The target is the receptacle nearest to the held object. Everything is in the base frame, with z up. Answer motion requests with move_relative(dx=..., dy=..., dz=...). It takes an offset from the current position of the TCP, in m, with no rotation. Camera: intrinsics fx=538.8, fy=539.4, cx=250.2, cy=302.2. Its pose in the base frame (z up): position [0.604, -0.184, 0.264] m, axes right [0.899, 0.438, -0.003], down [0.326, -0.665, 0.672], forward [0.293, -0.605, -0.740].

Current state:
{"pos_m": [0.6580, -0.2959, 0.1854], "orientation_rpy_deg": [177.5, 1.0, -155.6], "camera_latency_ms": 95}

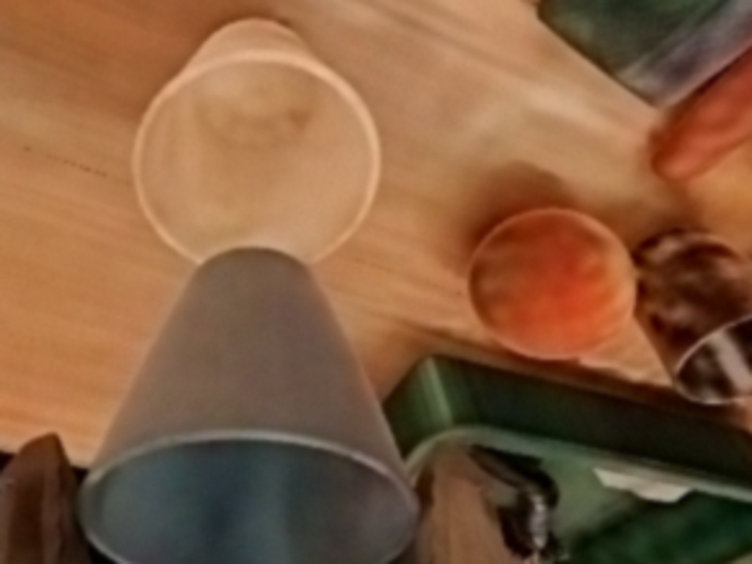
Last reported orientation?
[177.5, 1.0, -155.6]
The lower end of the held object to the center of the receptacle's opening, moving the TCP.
move_relative(dx=-0.0114, dy=0.0257, dz=-0.0325)
